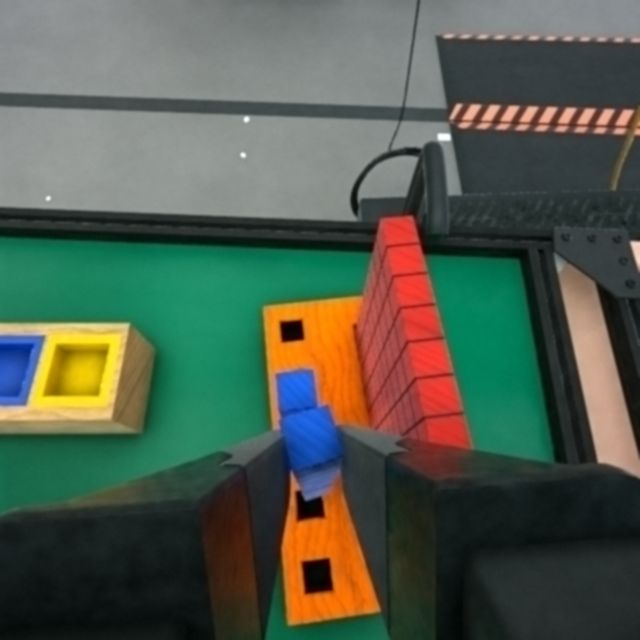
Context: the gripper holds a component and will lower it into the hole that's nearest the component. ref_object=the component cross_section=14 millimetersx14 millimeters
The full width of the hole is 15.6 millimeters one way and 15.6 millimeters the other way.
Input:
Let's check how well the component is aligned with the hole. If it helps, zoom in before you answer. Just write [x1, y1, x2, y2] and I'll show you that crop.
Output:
[230, 430, 360, 560]
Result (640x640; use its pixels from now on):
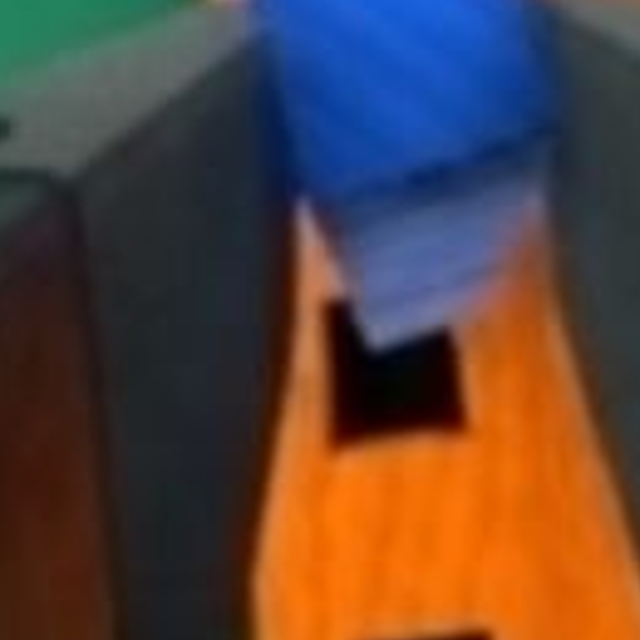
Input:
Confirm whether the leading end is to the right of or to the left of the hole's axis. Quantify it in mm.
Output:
2.1 mm right
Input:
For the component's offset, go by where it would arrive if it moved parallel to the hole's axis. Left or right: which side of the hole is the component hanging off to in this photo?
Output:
right
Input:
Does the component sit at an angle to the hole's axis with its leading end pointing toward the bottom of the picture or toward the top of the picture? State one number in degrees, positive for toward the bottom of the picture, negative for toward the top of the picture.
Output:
2
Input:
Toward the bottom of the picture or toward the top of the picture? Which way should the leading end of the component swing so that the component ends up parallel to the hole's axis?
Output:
Up
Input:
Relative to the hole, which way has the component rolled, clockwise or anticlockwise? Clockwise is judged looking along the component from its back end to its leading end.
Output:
Anticlockwise
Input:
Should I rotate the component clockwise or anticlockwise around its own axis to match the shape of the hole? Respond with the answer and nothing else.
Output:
Clockwise
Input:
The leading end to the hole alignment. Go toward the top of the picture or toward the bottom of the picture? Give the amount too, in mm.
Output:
10.0 mm down
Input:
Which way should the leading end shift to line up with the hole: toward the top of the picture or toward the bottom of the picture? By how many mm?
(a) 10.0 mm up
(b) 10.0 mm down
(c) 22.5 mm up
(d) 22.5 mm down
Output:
b
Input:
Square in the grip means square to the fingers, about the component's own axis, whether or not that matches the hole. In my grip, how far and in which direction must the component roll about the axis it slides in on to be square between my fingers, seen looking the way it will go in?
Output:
13° clockwise
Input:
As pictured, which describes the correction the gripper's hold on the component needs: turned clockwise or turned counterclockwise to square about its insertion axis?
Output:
It needs to be turned clockwise.
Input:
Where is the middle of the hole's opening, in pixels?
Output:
(393, 362)
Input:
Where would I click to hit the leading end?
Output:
(412, 265)
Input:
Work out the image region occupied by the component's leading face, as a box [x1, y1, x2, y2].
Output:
[335, 183, 490, 350]
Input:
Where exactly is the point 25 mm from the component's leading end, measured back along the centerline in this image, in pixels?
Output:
(411, 244)
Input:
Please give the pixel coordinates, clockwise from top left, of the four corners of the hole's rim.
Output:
(316, 296), (454, 278), (472, 430), (331, 450)
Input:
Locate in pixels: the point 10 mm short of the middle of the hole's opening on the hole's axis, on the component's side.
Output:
(392, 362)
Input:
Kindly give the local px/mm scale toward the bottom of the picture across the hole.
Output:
9.4
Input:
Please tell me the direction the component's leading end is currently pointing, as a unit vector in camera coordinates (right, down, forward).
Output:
[-0.01, 0.44, 0.90]
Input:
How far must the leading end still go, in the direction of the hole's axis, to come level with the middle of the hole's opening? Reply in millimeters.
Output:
Hard to tell when looking along the axis: roughly 0 to 26 mm. A look from the side would settle it.
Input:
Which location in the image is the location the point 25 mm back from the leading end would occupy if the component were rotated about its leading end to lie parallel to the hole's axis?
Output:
(411, 253)
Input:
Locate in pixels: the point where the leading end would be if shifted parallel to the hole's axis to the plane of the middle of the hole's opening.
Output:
(412, 270)
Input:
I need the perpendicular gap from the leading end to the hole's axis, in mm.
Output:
10.2
